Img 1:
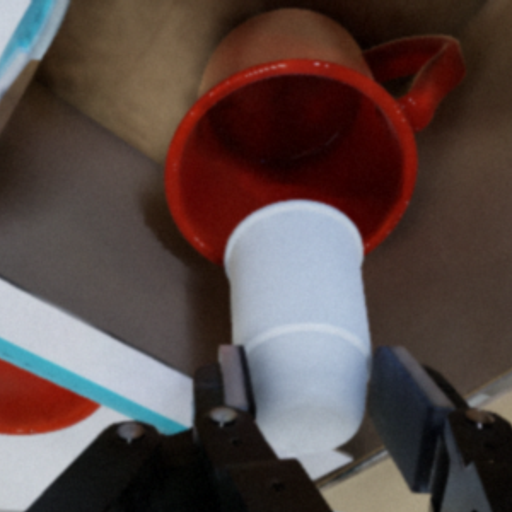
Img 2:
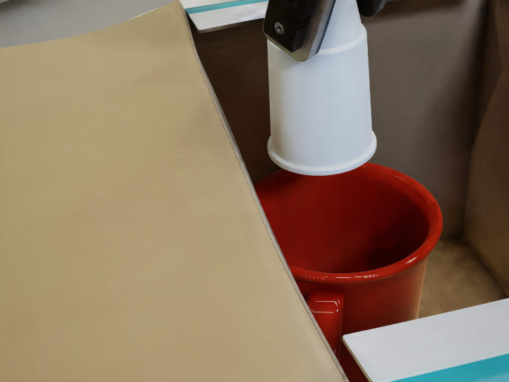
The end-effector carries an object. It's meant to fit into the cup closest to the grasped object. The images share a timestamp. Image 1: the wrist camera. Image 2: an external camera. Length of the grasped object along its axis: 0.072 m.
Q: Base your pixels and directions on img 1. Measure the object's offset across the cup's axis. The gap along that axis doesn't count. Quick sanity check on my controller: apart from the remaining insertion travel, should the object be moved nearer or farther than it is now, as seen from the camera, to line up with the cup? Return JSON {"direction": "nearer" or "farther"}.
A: {"direction": "nearer"}
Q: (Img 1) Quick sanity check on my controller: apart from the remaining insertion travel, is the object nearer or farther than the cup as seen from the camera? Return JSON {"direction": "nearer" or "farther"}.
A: {"direction": "farther"}
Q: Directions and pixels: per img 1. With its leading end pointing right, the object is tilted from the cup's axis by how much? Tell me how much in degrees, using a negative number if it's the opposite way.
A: -1
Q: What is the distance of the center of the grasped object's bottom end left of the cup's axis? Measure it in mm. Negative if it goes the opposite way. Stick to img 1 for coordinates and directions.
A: -0.8
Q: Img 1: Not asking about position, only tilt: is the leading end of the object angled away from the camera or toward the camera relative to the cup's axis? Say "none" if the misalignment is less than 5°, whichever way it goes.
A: none
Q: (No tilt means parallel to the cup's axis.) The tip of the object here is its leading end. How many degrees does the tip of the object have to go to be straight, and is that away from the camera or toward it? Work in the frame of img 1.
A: 2°, away from the camera
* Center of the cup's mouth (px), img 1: [286, 187]
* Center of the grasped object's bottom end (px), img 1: [292, 255]
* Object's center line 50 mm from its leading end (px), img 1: [301, 366]
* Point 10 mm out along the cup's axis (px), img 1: [287, 202]
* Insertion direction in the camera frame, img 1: [0.11, -0.71, 0.70]
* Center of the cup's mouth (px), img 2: [337, 212]
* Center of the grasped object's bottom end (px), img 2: [321, 148]
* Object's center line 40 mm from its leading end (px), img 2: [318, 61]
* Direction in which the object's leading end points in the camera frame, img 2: [0.08, 0.83, 0.56]
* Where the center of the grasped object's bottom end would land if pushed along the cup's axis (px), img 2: [322, 208]
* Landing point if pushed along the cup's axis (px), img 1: [289, 204]
